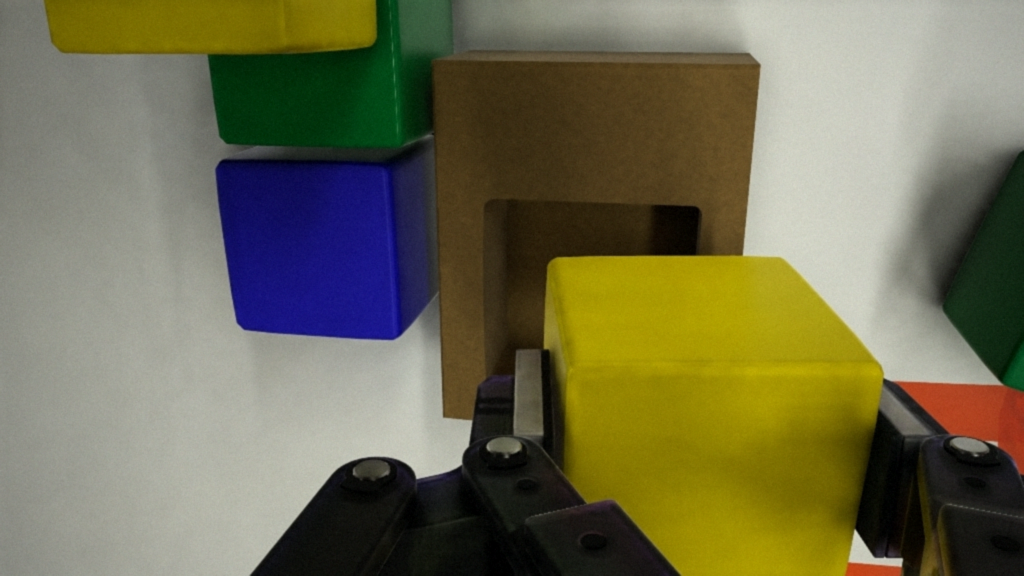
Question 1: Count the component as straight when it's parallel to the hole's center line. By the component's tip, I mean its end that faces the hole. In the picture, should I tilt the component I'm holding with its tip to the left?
No

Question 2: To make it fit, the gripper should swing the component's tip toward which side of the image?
Right

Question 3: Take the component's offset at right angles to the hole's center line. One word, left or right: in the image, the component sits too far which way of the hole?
right

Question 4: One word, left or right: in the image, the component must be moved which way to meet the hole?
left

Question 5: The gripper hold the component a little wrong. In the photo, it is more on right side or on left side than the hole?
Right side

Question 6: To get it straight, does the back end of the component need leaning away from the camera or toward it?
Toward the camera

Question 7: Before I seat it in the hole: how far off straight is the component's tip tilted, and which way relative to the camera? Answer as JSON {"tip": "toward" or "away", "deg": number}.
{"tip": "toward", "deg": 2}

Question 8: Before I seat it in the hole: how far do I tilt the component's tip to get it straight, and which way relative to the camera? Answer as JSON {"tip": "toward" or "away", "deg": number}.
{"tip": "away", "deg": 2}

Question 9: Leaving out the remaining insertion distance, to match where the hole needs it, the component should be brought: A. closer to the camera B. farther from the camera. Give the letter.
B

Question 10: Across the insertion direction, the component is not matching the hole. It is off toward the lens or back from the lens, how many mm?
Toward the lens, 3.7 mm.

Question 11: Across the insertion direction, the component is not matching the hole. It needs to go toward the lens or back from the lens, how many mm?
Back from the lens, 3.7 mm.
